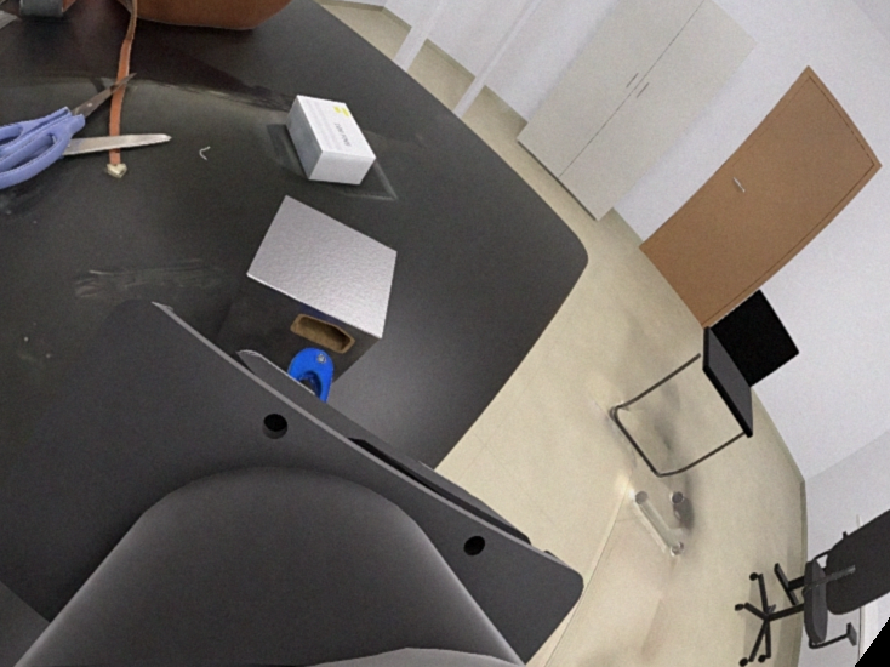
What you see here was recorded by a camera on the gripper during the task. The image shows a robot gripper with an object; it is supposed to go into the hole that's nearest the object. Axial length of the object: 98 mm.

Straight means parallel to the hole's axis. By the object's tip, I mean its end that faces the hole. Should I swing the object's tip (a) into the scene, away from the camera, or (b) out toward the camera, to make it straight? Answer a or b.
a
